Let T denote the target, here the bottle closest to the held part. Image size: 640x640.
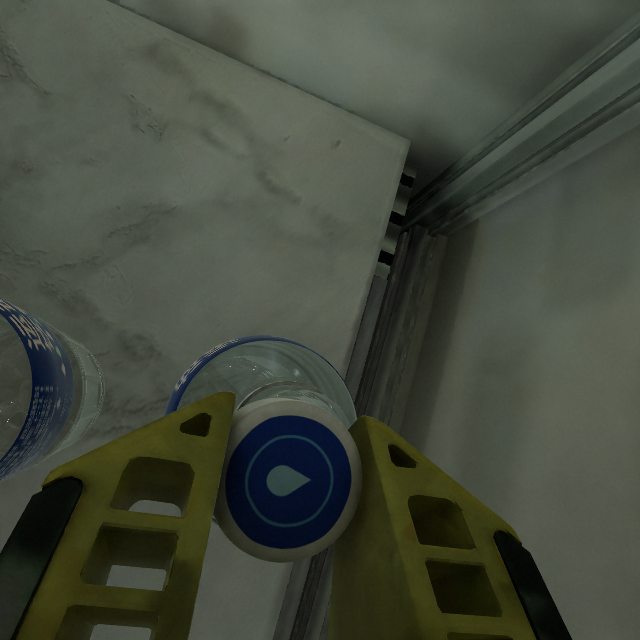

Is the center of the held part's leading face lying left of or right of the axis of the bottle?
Left
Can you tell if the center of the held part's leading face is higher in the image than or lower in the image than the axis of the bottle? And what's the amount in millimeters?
4.2 mm lower
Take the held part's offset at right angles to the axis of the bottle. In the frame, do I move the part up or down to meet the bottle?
up
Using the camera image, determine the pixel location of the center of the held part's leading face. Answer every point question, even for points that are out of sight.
(275, 468)
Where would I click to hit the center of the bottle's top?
(300, 447)
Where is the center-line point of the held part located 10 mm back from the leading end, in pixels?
(284, 476)
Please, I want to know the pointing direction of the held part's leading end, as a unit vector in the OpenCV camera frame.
[-0.26, 0.14, 0.95]
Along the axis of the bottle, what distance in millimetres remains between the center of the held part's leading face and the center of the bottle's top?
Unclear from nearly end-on: about 0 to 9 mm. A side view would settle it.
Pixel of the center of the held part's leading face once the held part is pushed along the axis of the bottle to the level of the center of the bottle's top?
(274, 467)
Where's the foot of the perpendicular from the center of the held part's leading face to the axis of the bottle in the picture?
(302, 448)
